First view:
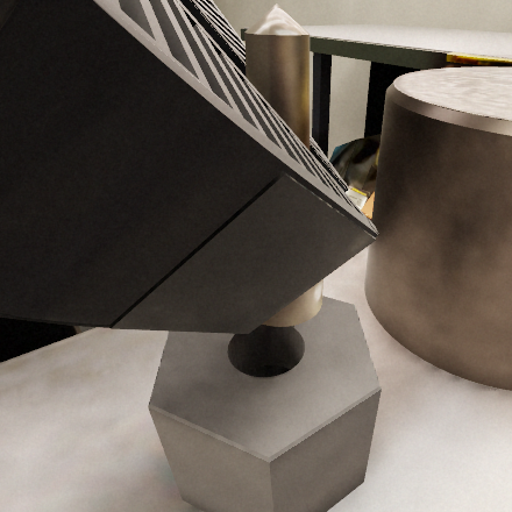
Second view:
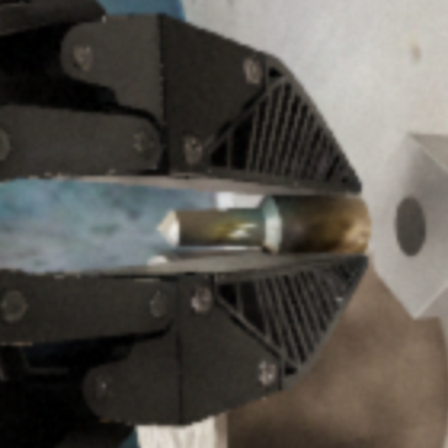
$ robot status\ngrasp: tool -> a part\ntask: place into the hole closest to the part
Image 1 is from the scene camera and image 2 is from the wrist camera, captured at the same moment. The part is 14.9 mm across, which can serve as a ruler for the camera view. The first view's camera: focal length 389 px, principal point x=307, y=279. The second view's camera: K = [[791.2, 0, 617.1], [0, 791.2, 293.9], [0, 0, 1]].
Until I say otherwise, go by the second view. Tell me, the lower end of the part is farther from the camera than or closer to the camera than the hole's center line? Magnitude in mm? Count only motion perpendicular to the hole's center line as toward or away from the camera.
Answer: 3 mm farther
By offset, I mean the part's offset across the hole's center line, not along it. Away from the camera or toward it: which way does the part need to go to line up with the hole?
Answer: toward
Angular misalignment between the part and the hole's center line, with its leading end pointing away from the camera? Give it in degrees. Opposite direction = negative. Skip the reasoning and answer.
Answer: -1
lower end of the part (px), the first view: x=281, y=299
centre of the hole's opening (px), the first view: x=266, y=347
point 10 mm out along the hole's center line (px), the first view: x=263, y=309
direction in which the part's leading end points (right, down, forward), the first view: [-0.02, 0.82, 0.57]
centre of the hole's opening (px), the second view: x=409, y=226
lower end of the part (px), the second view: x=357, y=224
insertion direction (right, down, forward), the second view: [0.72, -0.07, 0.69]
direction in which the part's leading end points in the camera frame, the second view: [0.73, -0.08, 0.68]
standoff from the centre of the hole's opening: 13 mm
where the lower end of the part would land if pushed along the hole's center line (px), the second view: x=403, y=224
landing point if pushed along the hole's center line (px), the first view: x=283, y=348
